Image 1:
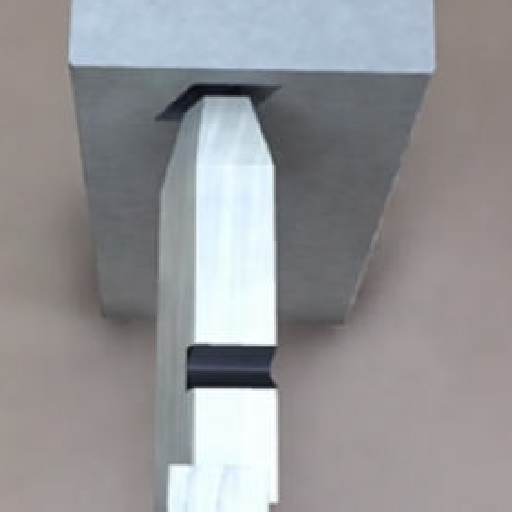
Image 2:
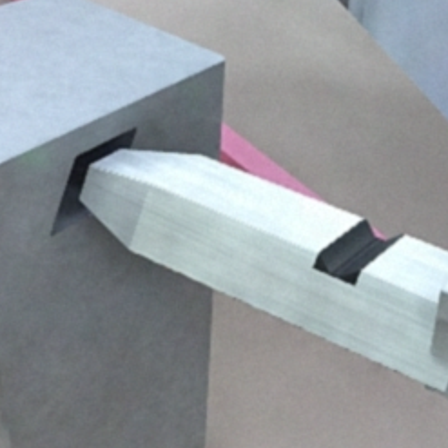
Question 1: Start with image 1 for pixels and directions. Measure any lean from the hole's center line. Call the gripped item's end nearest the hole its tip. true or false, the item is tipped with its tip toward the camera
false
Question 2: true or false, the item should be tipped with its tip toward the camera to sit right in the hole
true
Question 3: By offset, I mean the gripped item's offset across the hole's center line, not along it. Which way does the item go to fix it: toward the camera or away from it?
Away from the camera, 1.5 mm.
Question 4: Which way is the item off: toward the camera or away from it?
Toward the camera, 1.5 mm.
